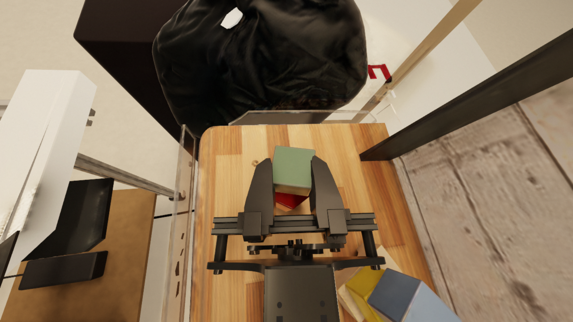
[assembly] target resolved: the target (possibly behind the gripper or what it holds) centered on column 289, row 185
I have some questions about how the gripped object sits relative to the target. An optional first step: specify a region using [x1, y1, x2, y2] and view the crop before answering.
[230, 140, 330, 240]
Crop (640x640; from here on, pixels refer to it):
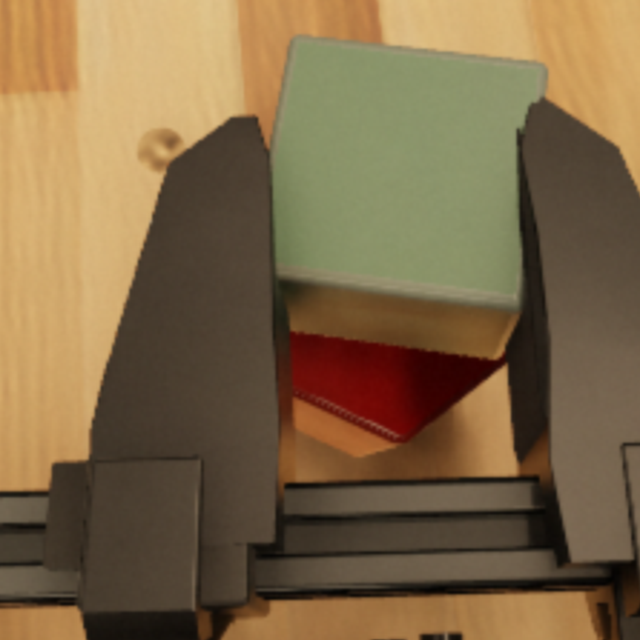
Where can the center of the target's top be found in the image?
(382, 292)
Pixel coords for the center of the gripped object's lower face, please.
(400, 237)
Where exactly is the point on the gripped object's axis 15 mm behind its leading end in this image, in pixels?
(399, 201)
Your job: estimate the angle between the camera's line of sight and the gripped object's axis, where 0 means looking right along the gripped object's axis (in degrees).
17
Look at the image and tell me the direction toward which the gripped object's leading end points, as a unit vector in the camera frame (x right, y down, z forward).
[0.04, 0.38, 0.92]
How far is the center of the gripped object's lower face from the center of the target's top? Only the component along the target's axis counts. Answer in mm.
18.2 mm
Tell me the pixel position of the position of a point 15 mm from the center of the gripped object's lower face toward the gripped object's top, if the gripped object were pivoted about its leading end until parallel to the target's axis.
(422, 205)
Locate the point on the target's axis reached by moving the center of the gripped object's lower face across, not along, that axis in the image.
(404, 263)
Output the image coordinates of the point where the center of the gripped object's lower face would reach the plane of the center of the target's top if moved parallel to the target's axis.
(379, 269)
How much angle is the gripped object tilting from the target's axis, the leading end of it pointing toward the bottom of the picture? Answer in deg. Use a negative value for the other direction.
2
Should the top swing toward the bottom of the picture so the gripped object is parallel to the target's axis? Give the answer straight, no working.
yes
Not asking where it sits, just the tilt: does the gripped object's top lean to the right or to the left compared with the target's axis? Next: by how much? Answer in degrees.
10 degrees left
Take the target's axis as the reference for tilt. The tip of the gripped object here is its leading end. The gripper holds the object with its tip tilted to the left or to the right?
The tip is tilted to the right.
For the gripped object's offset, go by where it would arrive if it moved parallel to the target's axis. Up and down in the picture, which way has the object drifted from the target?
Up
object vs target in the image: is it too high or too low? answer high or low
high
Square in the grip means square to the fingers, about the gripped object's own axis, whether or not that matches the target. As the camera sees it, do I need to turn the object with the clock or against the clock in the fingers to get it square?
against
